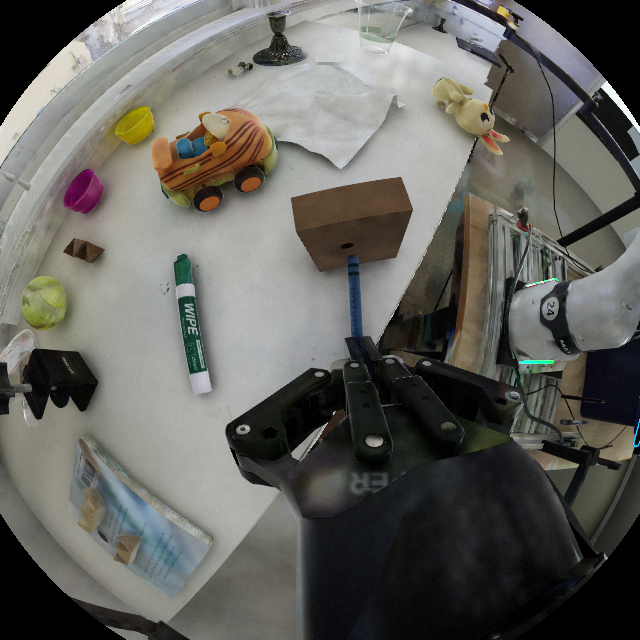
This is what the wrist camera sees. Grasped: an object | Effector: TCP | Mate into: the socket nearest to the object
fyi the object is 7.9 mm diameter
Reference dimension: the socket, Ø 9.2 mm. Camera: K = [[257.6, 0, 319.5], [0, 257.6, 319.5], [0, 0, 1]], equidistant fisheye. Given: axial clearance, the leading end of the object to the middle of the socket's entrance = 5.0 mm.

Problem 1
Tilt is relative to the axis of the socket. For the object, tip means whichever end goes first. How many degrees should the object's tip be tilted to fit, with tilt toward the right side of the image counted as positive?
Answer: -8°
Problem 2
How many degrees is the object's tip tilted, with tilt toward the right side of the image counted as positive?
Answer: 8°
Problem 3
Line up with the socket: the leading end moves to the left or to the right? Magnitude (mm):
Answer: 2.1 mm left
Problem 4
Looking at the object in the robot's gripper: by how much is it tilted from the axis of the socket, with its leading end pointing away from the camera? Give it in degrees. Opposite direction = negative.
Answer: -3
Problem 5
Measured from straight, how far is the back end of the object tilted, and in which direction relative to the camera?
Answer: 3°, away from the camera
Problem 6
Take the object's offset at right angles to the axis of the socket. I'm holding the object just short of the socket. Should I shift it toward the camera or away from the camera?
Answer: I should shift it toward the camera.
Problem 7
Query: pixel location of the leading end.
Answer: [352, 255]
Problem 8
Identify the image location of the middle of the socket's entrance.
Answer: [347, 245]
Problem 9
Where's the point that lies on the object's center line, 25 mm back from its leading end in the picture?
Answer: [354, 291]
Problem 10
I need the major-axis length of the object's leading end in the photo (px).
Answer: 11
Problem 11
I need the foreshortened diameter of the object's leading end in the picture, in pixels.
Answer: 3
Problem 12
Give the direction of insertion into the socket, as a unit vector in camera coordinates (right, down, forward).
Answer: [-0.17, -0.98, 0.12]
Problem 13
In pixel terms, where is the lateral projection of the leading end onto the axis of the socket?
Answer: [348, 252]
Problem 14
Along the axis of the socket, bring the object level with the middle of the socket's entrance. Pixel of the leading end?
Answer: [351, 249]
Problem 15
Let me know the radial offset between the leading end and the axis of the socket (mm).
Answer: 8.1
